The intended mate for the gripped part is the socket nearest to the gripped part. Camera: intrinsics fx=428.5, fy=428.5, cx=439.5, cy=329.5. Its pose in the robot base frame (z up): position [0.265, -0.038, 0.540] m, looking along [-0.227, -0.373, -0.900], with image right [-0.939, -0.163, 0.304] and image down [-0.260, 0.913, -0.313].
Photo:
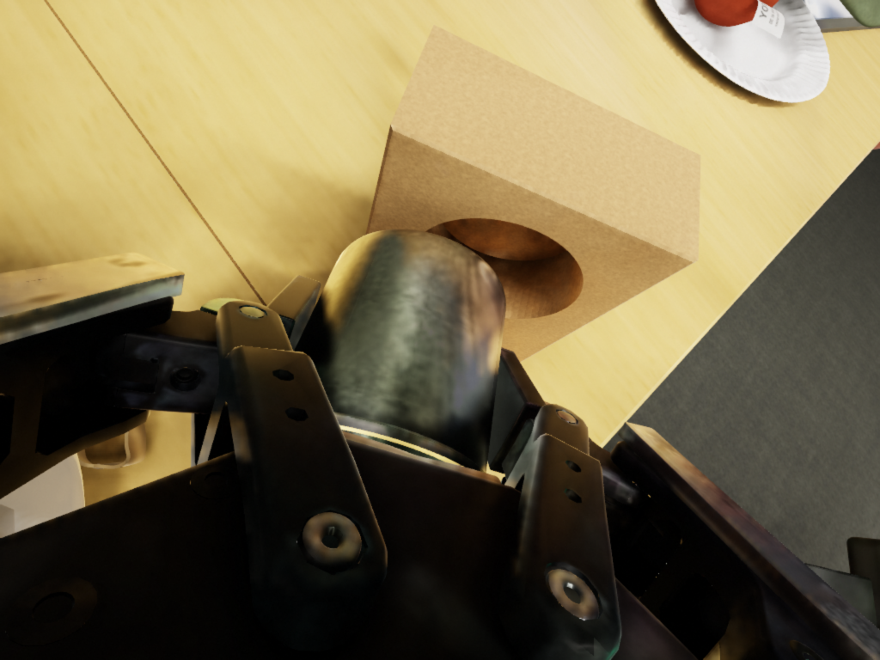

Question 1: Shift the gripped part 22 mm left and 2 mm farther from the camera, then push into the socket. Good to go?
No. That move goes the wrong way. Tilt the gripped part's rear end 2.0° left and 8.7° farther from the camera, pivoting on its leading end. Shift the gripped part 22 mm right and 2 mm farther from the camera. Then slide it straight in.

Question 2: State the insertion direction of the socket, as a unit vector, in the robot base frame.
[-0.10, -0.99, 0.00]

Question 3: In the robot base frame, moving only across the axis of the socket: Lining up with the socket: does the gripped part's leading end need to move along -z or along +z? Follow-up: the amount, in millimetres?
3 mm +z

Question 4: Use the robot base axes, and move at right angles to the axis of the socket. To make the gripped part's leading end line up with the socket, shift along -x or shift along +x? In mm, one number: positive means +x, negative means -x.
-22

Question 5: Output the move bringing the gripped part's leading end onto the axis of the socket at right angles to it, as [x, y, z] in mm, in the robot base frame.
[-22.1, 2.2, 3.2]

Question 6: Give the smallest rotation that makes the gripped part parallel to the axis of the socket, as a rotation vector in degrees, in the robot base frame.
[-9, 1, 0]
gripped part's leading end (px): (421, 289)
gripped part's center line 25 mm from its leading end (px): (402, 353)
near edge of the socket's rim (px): (516, 223)
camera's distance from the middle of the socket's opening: 15.2 cm
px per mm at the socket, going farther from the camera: 1.5
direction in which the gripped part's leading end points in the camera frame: [0.20, -0.82, 0.53]
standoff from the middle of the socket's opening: 13 mm
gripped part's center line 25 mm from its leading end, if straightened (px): (399, 357)
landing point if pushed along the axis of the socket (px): (432, 256)
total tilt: 8.9°
